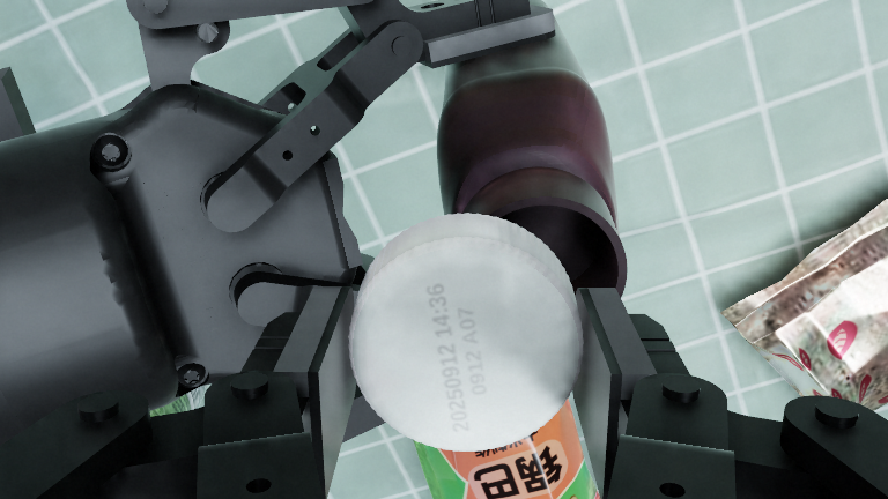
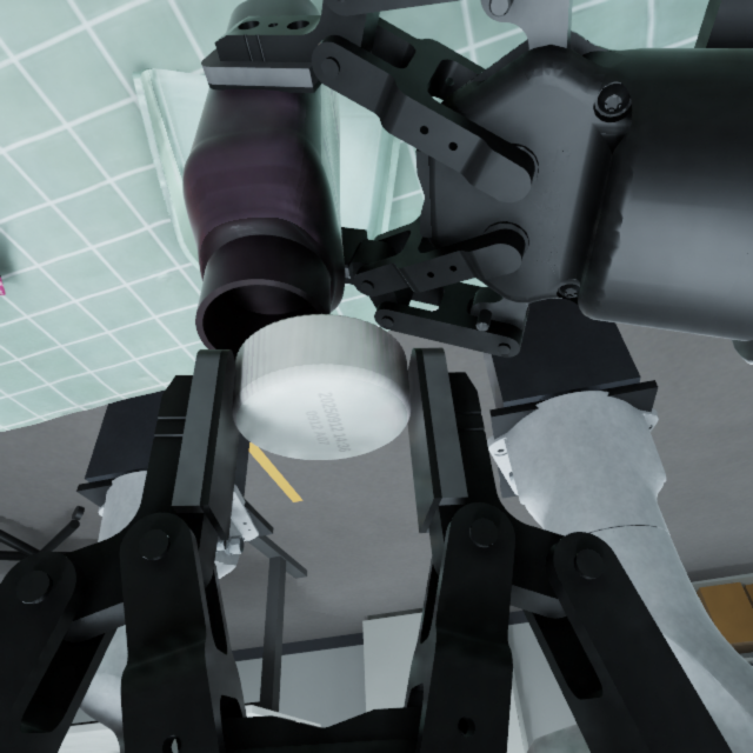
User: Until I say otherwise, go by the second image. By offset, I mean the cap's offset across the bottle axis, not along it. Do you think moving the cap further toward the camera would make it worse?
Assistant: Yes
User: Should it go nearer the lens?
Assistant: No
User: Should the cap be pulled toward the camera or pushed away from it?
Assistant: pushed
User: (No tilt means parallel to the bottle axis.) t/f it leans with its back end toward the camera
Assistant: false
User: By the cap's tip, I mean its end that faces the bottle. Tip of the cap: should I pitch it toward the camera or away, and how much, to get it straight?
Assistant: Away, 5°
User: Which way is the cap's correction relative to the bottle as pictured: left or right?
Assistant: Left
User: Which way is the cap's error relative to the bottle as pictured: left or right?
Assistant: Right
